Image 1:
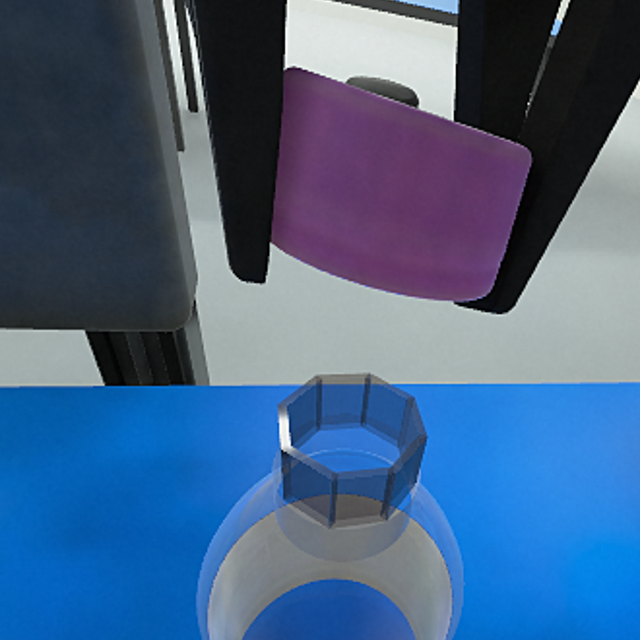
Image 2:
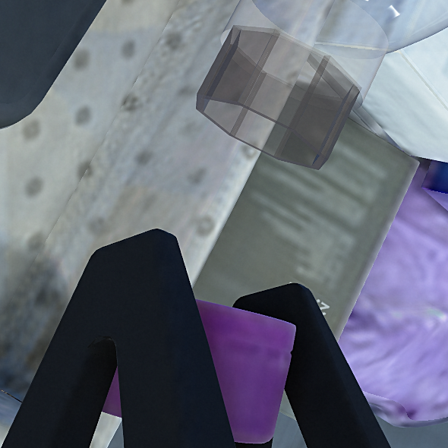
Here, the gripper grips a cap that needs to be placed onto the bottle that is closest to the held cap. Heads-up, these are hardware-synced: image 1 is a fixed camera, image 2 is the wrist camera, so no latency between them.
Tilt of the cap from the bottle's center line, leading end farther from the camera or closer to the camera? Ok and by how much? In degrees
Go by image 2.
1.3° farther

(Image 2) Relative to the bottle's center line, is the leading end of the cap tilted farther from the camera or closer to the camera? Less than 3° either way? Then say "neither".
neither

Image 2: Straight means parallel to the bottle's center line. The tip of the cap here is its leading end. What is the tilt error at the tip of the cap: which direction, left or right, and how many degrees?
Left, 14.6°

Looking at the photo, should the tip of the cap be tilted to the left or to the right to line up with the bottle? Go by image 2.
To the right.

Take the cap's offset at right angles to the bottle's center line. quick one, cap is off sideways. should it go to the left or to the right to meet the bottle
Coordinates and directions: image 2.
to the left

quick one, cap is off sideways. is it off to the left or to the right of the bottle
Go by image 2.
to the right

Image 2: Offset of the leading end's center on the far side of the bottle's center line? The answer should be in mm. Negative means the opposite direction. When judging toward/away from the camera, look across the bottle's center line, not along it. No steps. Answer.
-1
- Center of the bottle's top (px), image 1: (353, 420)
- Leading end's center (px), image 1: (381, 253)
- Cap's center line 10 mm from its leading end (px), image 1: (400, 172)
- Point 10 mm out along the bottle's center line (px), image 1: (357, 375)
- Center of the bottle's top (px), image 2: (259, 133)
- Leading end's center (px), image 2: (199, 304)
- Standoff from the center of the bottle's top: 28 mm
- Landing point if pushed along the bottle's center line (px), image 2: (279, 142)
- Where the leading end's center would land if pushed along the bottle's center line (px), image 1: (363, 407)

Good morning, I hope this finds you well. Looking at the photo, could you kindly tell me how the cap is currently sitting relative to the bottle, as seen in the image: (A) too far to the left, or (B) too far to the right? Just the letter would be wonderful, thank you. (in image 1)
B

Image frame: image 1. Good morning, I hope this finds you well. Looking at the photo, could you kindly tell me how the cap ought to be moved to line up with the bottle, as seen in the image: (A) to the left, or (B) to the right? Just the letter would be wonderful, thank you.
A
